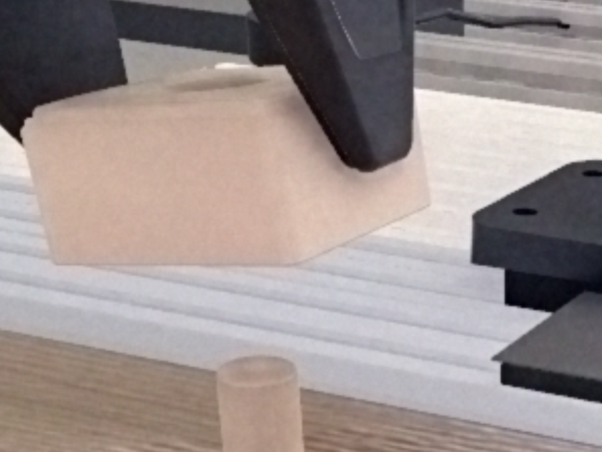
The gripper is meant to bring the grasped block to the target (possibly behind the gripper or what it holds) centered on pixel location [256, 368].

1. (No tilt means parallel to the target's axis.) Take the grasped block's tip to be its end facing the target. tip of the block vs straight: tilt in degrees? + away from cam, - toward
-6°
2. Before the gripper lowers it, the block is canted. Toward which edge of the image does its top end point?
Left
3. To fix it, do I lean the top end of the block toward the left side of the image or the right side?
Right side
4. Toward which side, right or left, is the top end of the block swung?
left
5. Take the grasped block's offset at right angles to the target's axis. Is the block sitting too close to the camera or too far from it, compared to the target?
Too far
